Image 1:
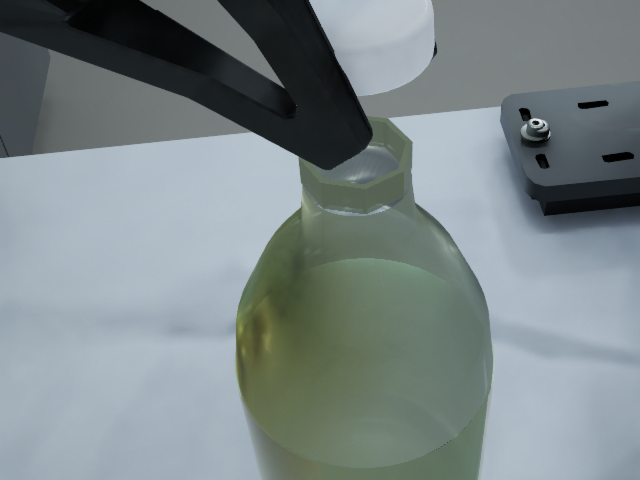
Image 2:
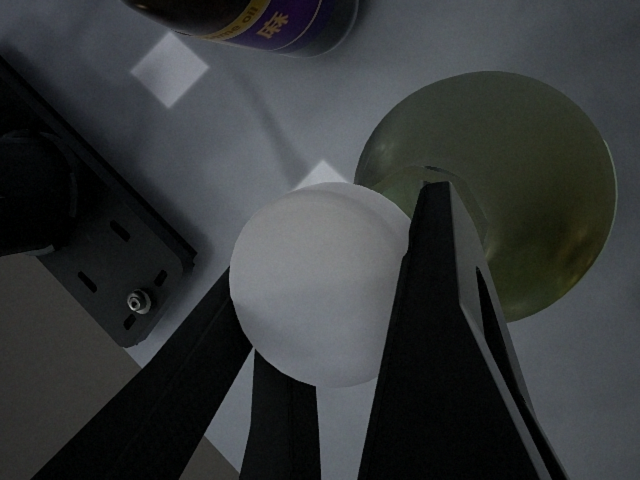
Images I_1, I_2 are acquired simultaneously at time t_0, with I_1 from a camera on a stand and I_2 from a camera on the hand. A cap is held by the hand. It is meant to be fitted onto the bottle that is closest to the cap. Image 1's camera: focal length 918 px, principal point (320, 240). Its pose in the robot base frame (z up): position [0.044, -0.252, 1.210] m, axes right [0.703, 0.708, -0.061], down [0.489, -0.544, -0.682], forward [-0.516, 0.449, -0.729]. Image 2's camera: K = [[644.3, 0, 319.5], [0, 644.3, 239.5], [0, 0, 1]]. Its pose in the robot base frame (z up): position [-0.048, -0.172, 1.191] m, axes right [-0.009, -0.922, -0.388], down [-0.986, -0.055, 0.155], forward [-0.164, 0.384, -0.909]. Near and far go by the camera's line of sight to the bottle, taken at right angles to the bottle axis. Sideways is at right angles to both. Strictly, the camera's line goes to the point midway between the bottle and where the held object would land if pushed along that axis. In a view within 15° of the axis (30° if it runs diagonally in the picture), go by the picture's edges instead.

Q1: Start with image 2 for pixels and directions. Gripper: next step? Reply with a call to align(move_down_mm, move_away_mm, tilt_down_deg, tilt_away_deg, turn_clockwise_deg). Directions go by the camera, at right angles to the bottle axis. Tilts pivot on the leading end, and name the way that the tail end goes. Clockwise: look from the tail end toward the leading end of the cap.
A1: align(0.3, -7.6, -3, -1, 0)
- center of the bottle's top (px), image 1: (355, 149)
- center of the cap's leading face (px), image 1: (361, 55)
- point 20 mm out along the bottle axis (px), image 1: (352, 77)
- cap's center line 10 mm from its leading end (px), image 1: (357, 15)
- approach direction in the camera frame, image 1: [0.06, 0.68, 0.73]
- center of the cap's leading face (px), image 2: (342, 274)
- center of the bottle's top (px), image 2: (412, 235)
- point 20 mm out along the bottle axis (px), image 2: (380, 254)
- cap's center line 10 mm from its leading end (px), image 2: (319, 291)
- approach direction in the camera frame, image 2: [0.39, -0.15, 0.91]
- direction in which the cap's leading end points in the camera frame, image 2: [0.38, -0.21, 0.90]
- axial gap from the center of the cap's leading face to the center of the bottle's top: 20 mm
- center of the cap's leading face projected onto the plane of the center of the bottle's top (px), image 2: (379, 253)
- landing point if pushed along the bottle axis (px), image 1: (363, 128)
